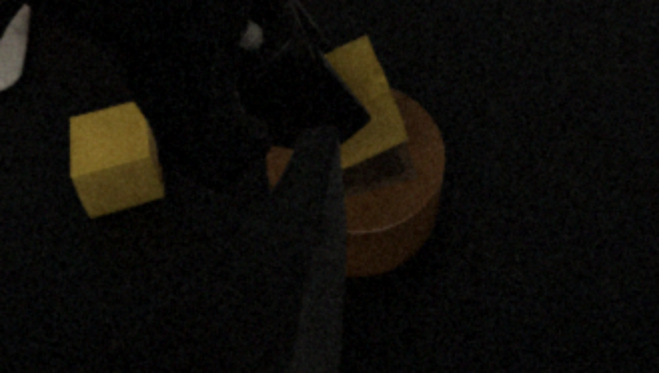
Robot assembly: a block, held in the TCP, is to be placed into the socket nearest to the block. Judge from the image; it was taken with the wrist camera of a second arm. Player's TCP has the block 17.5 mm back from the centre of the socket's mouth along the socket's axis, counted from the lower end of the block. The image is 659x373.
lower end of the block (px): (359, 128)
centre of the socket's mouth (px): (355, 148)
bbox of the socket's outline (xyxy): [306, 108, 408, 194]
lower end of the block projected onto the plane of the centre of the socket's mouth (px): (358, 152)

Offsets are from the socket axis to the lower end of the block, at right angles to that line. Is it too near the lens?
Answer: Yes

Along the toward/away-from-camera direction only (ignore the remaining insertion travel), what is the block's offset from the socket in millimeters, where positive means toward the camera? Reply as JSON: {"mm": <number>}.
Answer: {"mm": 2}
